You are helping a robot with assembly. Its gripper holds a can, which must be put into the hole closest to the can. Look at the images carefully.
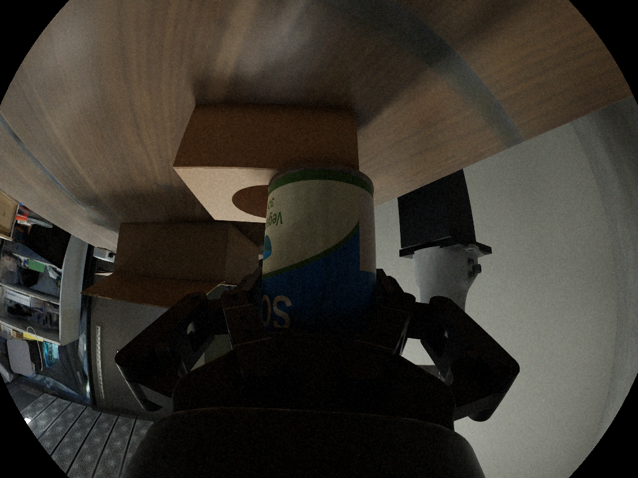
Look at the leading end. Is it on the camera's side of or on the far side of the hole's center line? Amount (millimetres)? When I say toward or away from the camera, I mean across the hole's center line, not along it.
32.8 mm to the camera's side
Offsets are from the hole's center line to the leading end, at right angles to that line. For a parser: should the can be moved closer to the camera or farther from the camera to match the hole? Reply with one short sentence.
It should be moved farther from the camera.
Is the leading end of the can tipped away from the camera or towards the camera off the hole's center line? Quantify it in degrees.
1° towards
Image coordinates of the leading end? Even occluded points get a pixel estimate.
(321, 189)
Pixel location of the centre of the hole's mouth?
(275, 205)
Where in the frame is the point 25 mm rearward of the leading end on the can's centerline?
(320, 227)
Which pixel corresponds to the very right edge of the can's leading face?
(371, 194)
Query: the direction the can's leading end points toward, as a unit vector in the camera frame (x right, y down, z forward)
[0.02, -0.97, 0.24]
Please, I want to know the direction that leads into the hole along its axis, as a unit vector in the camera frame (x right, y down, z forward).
[0.03, -0.97, 0.25]
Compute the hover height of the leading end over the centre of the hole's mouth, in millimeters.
0.7
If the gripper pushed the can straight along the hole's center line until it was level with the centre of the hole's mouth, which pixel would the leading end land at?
(321, 188)
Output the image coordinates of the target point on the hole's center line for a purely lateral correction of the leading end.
(275, 206)
